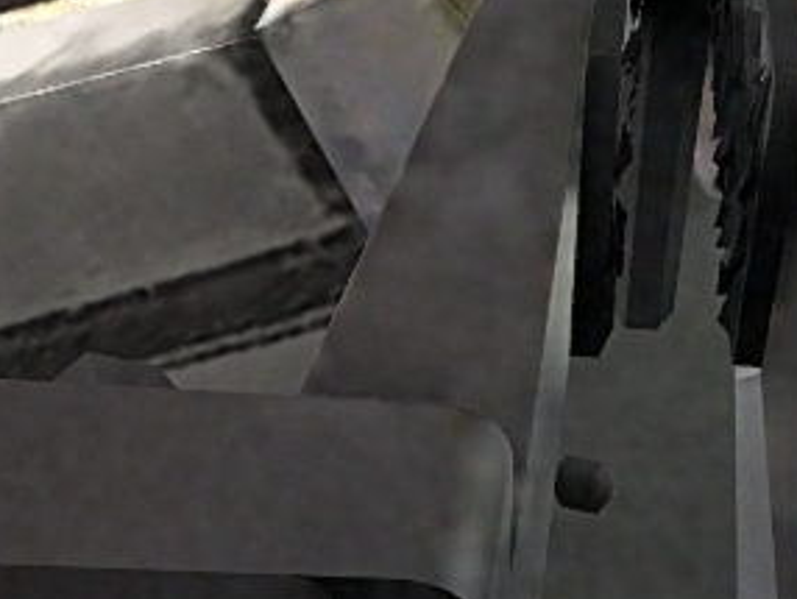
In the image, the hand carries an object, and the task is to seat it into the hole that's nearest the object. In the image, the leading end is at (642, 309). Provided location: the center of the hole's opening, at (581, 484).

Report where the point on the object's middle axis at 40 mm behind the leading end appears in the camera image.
(668, 59)
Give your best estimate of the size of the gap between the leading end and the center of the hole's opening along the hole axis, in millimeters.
31.4 mm
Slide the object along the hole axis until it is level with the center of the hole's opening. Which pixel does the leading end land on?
(567, 468)
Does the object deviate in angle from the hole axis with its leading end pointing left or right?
Right
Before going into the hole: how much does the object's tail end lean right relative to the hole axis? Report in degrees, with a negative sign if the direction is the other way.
-12
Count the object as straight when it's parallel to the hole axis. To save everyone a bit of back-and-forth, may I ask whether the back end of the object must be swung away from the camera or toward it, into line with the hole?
Away
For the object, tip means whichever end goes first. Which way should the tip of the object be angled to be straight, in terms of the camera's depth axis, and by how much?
Toward the camera, 11°
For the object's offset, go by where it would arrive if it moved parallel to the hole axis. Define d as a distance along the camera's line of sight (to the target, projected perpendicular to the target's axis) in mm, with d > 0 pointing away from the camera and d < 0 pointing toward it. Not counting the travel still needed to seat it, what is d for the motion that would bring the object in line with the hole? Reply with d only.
-1.5
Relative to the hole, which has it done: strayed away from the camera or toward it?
away
